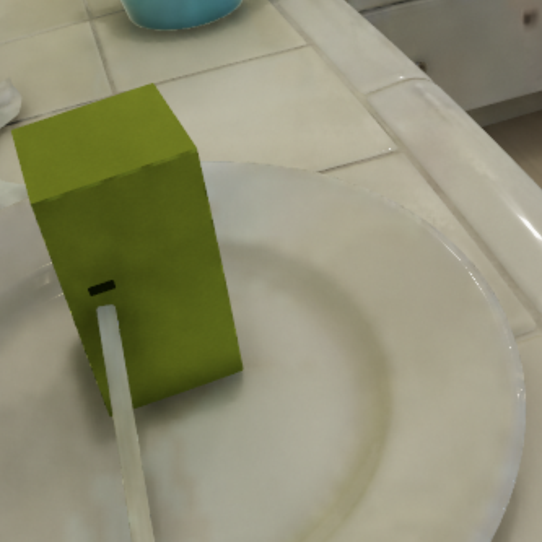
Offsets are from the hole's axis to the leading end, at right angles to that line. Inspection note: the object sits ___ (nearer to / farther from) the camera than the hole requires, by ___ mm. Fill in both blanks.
Farther from, 3 mm

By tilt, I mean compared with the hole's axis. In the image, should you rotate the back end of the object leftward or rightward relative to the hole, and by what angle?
Rightward, 9°

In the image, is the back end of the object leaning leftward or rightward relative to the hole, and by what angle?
Leftward, 9°

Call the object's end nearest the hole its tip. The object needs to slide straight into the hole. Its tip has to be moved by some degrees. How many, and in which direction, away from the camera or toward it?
14 degrees, away from the camera.
